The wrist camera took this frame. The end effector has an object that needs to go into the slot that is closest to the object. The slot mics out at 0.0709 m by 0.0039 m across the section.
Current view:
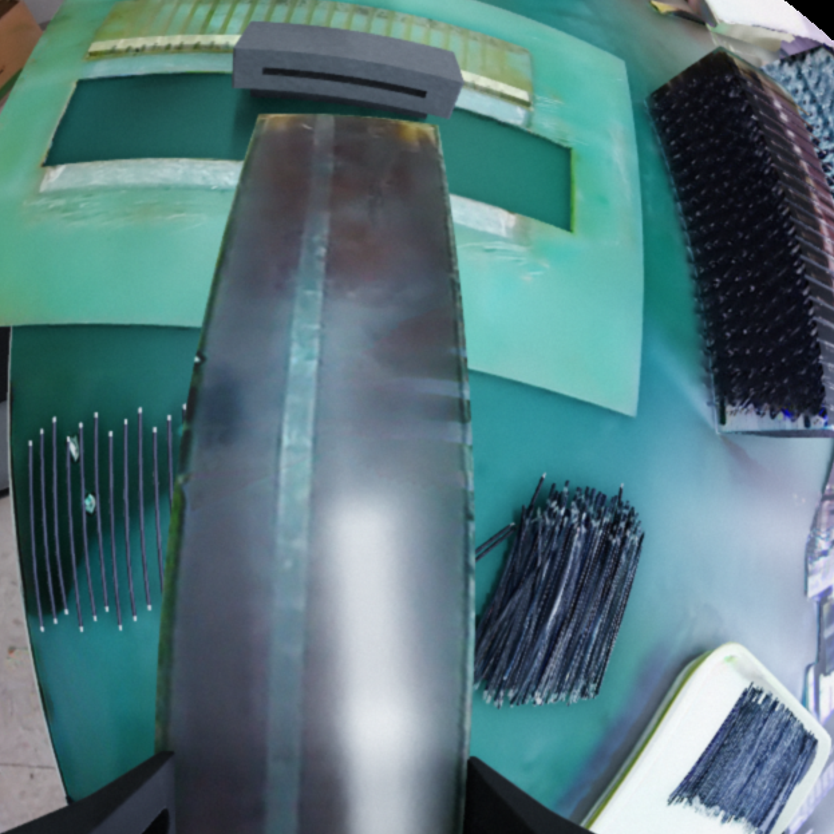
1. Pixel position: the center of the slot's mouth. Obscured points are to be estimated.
(345, 79)
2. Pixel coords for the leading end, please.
(348, 118)
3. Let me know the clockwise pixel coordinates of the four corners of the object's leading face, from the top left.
(258, 113), (438, 125), (436, 130), (259, 119)
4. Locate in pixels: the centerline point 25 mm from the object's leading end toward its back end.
(346, 147)
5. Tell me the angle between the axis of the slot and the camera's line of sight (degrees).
23
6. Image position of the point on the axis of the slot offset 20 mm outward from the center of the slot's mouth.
(343, 96)
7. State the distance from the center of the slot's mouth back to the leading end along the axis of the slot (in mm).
32.7
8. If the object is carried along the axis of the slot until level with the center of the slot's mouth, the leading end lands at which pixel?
(351, 88)
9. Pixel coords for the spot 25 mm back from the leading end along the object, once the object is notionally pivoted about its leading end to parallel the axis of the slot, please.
(346, 146)
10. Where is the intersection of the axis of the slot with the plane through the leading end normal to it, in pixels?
(341, 108)
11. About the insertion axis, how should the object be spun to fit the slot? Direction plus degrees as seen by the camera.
CW 6°
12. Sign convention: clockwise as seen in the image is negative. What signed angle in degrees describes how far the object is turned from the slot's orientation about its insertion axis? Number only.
6
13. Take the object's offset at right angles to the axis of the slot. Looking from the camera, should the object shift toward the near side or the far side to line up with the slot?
Near side
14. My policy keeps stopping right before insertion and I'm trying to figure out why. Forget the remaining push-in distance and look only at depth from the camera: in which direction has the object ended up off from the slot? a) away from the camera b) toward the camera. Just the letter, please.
a
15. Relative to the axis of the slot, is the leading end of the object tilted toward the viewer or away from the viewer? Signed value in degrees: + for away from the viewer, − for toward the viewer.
-1
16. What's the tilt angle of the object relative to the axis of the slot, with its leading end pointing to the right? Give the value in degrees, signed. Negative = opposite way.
0
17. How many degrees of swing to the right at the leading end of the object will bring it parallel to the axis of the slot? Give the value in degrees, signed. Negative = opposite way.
0
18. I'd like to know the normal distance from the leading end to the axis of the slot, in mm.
5.7
